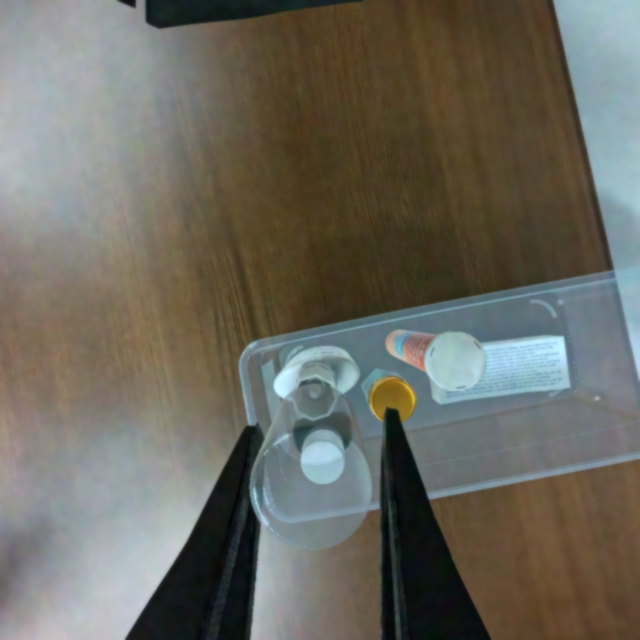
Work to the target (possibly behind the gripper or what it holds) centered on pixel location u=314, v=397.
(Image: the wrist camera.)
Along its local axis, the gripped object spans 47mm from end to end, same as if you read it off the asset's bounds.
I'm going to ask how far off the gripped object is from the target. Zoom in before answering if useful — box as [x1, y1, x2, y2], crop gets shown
[230, 320, 420, 510]
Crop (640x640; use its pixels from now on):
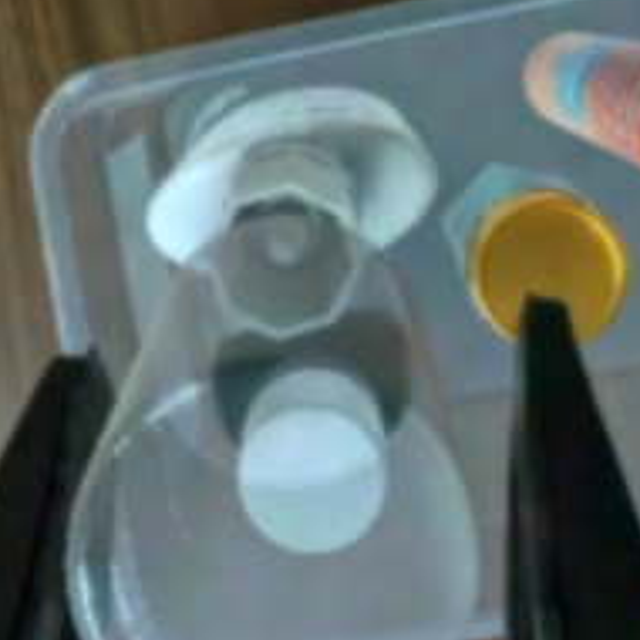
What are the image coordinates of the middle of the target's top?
[283, 261]
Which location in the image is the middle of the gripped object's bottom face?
[288, 350]
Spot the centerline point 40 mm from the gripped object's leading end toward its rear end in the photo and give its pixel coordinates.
[275, 526]
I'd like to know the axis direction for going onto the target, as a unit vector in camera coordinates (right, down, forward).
[0.02, 0.00, 1.00]
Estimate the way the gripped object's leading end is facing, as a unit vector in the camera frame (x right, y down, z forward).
[0.01, 0.00, 1.00]
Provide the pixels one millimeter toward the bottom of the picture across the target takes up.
6.1
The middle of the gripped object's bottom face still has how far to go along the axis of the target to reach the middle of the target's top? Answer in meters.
Hard to tell from nearly end-on: about 0.038 to 0.056 m. A look from the side would settle it.
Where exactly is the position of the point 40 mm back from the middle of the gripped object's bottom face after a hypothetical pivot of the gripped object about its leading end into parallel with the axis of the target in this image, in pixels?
[273, 527]
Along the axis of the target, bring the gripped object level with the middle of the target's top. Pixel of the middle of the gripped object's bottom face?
[298, 245]
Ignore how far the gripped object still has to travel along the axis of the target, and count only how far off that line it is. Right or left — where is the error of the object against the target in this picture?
Right
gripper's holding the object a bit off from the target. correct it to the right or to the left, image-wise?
to the left
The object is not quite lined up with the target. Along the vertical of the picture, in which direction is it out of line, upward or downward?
Upward
